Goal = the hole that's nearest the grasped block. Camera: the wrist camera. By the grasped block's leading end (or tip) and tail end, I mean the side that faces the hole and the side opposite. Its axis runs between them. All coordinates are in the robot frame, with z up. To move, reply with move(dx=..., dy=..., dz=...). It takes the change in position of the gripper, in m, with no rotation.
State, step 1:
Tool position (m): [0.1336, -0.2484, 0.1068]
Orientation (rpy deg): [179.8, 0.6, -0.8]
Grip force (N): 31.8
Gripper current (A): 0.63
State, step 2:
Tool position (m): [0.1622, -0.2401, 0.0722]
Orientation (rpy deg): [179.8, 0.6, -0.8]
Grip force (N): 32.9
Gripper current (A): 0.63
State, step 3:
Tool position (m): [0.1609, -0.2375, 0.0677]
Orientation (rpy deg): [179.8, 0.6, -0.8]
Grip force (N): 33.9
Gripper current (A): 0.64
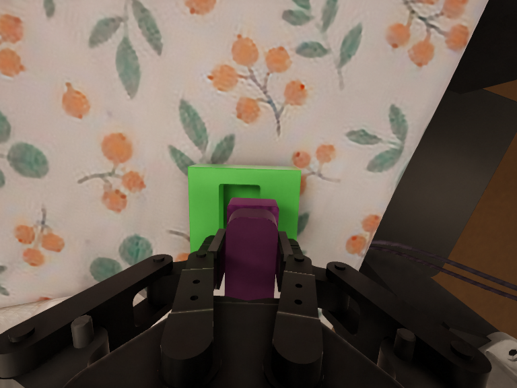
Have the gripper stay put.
move(dx=0.0000, dy=0.0000, dz=0.0000)
